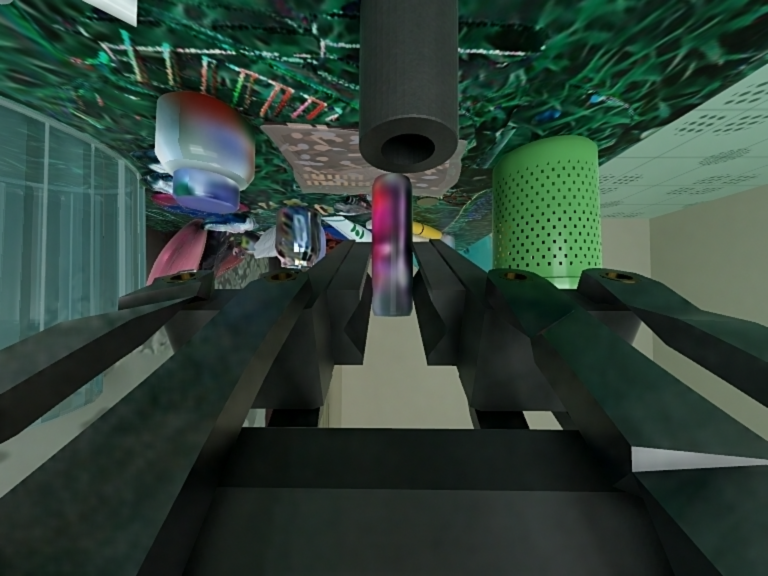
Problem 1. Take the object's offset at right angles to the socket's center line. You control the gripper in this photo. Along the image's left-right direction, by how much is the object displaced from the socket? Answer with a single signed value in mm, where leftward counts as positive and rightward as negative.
+6.6 mm
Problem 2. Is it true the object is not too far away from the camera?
No
